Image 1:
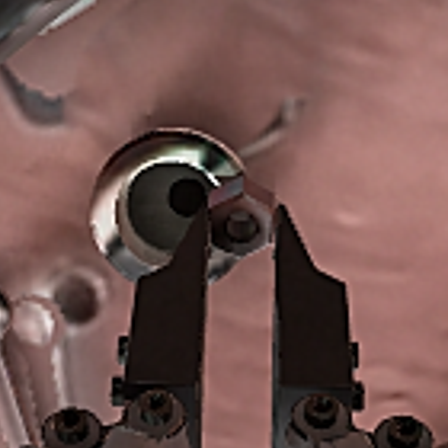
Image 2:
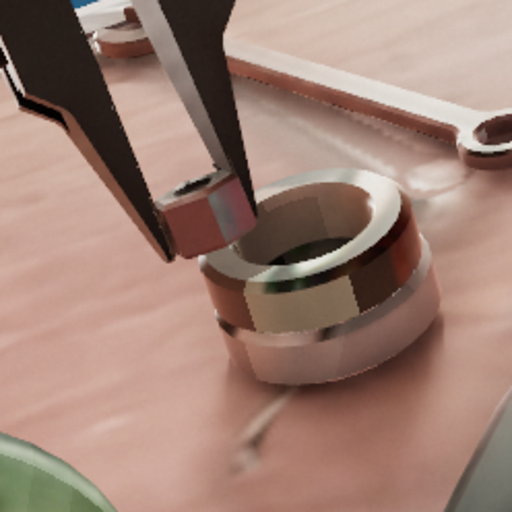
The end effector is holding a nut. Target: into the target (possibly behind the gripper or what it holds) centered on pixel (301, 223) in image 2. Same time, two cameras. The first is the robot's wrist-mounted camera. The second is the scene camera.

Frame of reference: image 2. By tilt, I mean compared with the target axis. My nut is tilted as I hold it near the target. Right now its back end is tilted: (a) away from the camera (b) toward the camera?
a
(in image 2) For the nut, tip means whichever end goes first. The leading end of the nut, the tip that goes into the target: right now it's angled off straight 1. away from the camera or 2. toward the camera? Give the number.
2
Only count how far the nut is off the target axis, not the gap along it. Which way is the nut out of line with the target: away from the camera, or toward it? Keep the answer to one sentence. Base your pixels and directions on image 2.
It is out of line toward the camera.
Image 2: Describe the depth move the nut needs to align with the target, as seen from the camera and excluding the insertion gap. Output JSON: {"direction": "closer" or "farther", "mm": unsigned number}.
{"direction": "farther", "mm": 6.7}
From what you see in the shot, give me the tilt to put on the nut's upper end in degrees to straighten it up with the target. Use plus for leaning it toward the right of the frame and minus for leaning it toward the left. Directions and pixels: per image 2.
5°
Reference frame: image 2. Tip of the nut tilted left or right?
Right
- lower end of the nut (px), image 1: (241, 207)
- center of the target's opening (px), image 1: (171, 214)
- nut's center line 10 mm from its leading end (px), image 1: (241, 228)
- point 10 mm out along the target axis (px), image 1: (166, 221)
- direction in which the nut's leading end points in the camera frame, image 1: [0.01, -0.33, 0.94]
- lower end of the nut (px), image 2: (215, 241)
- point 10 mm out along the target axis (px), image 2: (286, 173)
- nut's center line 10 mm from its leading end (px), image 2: (192, 186)
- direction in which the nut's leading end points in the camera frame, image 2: [0.38, 0.89, 0.24]
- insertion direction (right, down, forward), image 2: [0.26, 0.82, 0.50]
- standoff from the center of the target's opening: 5.4 mm
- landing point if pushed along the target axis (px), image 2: (224, 268)
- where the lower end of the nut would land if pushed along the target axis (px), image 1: (241, 203)
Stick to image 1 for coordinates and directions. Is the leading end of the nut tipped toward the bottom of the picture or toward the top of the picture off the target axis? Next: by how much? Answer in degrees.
17° up
